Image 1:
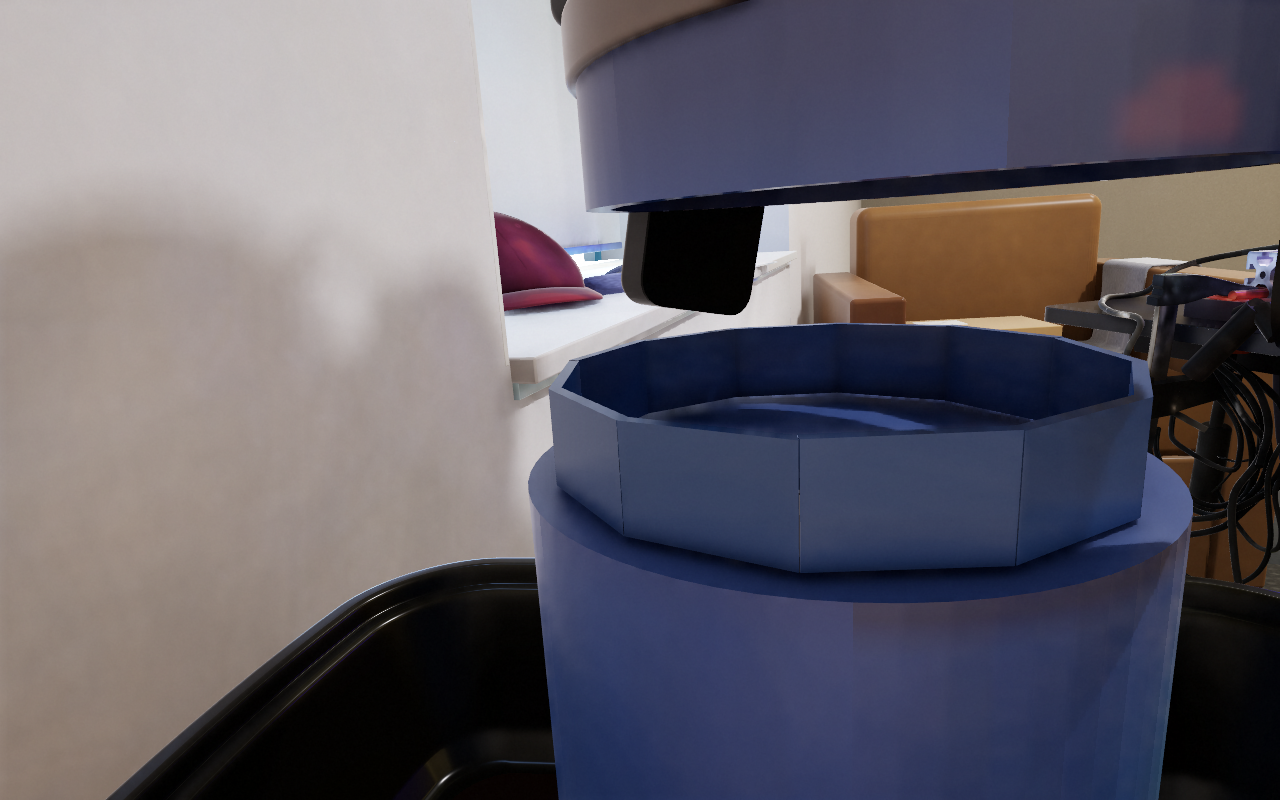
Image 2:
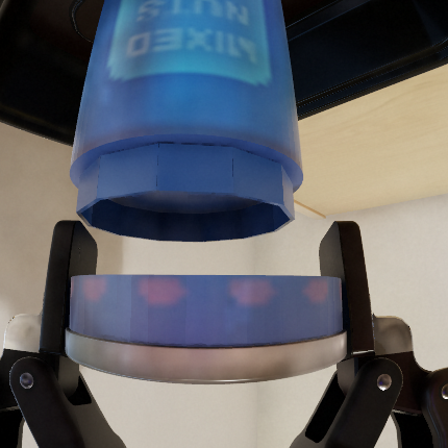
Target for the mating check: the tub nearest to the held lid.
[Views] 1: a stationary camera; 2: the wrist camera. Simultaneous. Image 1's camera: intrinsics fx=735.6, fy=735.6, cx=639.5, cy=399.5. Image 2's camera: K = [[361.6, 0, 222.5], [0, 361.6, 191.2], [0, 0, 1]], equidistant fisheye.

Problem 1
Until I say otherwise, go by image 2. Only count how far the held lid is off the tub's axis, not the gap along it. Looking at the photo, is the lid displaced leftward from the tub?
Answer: No
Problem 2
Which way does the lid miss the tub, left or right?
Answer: right
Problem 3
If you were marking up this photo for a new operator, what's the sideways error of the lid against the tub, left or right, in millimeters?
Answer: Right, 6 mm
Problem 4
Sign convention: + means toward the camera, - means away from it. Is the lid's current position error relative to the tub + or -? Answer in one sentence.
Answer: The error is +.
